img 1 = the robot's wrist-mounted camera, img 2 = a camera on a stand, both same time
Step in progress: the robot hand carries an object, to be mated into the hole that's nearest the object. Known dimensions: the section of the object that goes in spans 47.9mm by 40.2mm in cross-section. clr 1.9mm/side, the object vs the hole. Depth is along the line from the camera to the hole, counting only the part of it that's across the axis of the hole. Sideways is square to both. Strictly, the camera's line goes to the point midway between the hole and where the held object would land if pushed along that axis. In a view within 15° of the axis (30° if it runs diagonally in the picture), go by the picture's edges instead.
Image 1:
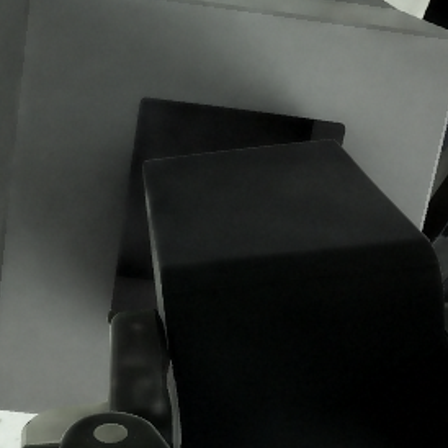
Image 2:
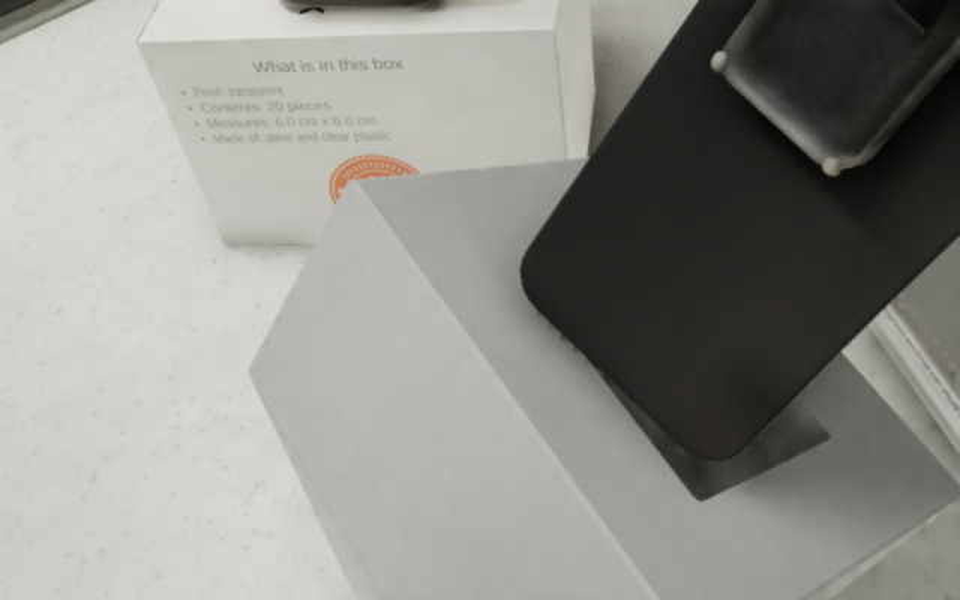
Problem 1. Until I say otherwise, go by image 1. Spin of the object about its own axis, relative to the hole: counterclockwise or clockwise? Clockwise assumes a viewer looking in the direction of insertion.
counterclockwise
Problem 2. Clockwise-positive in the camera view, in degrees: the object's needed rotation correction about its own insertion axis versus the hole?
14°
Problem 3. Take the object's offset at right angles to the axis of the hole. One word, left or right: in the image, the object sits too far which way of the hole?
right
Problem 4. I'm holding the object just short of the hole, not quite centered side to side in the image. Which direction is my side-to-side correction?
Leftward.
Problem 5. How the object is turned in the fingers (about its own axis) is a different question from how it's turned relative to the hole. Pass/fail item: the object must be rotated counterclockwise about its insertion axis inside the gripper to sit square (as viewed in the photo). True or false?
False
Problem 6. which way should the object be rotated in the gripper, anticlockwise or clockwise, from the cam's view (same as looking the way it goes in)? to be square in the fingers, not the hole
clockwise
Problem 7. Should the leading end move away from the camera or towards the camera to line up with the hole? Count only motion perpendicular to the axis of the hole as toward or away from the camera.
towards
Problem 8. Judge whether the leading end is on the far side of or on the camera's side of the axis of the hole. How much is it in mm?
far side, 5.6 mm
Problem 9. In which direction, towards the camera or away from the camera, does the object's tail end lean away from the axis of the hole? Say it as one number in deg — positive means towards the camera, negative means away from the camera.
0
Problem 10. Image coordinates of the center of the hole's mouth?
(224, 226)
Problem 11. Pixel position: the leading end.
(243, 248)
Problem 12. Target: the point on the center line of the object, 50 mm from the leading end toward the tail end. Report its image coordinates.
(281, 344)
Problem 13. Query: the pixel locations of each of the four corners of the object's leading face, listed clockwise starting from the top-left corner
(142, 166), (331, 145), (339, 325), (161, 345)
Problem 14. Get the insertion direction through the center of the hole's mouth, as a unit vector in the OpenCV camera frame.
[-0.03, -0.31, 0.95]
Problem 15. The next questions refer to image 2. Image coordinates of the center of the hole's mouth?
(678, 354)
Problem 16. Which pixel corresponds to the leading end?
(657, 335)
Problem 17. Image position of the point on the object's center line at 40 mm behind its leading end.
(796, 173)
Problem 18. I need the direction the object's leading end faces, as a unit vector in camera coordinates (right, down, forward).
[-0.45, 0.66, 0.60]
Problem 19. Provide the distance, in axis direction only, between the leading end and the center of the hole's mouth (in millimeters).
2.2 mm
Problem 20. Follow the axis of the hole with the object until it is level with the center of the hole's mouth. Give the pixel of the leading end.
(650, 343)
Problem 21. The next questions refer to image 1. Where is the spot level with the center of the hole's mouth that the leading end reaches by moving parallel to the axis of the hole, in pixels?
(242, 245)
